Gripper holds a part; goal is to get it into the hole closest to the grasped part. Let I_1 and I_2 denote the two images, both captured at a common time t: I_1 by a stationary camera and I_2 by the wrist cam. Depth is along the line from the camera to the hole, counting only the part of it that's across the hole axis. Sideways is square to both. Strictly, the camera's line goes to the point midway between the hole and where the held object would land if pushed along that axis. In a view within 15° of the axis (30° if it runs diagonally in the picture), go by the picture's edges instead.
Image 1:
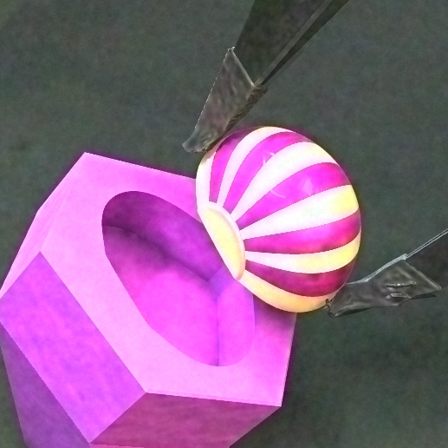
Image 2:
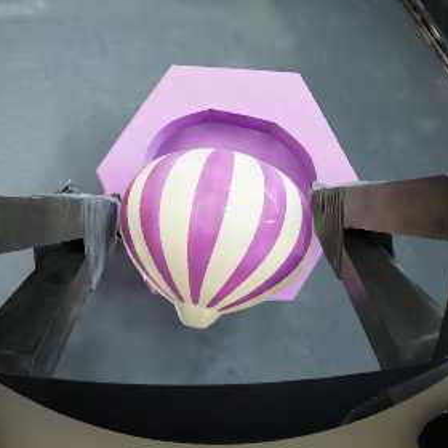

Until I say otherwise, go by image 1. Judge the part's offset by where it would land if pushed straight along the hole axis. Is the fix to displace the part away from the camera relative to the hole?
No

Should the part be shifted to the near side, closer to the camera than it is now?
Yes

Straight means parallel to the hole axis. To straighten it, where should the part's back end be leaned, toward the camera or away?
It should be leaned away from the camera.

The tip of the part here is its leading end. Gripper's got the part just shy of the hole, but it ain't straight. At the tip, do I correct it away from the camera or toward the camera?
Toward

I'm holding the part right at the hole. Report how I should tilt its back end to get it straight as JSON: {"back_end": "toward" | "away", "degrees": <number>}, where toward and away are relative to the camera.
{"back_end": "away", "degrees": 17}
